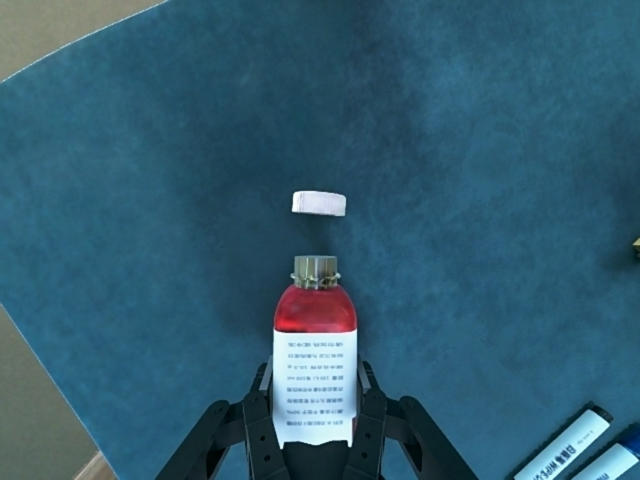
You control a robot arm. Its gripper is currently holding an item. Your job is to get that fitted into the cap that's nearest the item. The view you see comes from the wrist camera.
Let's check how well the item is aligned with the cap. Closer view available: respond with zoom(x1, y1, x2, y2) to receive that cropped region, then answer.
zoom(130, 120, 390, 380)
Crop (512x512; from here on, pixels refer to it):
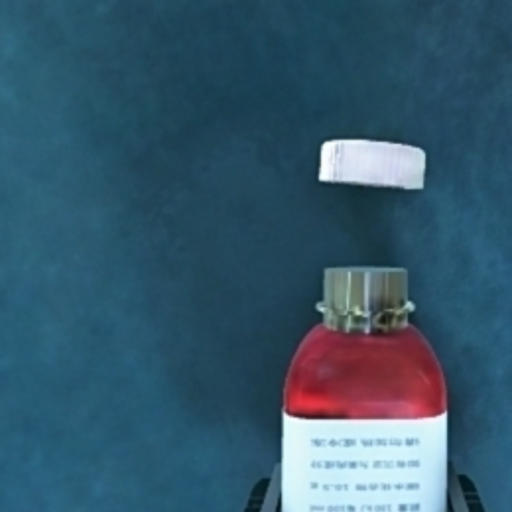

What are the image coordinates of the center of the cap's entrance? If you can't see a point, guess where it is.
(371, 184)

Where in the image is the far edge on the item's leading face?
(366, 266)

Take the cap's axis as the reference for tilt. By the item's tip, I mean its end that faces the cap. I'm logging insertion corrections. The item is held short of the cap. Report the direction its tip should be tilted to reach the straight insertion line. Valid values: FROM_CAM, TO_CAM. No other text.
TO_CAM

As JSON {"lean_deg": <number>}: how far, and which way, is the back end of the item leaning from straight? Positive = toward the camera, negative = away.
{"lean_deg": 7}

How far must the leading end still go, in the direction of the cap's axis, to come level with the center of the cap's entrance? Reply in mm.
34 mm

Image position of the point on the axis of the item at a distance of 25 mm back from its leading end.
(365, 332)

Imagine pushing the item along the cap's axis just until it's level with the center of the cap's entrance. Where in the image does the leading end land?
(372, 184)
